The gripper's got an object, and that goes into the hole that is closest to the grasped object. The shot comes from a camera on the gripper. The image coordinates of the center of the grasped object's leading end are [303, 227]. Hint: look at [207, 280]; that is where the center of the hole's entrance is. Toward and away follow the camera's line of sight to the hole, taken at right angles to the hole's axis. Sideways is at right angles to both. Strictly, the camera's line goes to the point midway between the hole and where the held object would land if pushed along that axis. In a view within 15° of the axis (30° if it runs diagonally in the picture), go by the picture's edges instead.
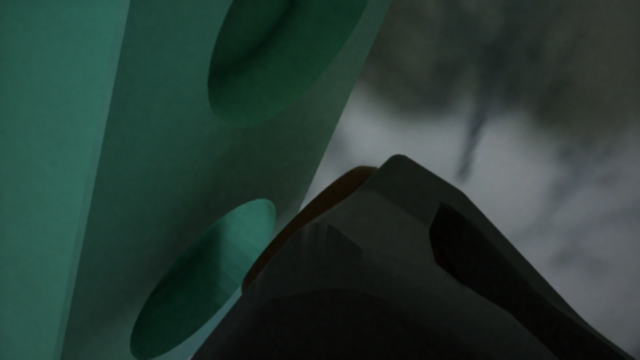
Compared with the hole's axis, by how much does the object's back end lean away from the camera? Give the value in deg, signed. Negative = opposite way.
7
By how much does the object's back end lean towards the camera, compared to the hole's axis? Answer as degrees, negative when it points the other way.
-7
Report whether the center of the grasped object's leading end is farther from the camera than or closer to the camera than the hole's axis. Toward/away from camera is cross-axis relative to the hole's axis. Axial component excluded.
farther
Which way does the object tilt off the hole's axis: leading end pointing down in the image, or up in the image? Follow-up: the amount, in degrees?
5 degrees up
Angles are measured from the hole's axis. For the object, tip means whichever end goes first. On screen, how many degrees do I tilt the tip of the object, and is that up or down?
5°, down
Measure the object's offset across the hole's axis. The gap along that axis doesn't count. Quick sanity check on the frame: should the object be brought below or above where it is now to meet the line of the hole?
Below
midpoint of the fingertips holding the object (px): [363, 248]
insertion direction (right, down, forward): [-0.76, -0.58, 0.29]
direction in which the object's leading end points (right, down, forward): [-0.71, -0.68, 0.18]
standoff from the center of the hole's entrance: 6.5 mm
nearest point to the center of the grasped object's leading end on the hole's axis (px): [236, 305]
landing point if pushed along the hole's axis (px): [274, 204]
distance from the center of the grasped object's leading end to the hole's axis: 16.5 mm
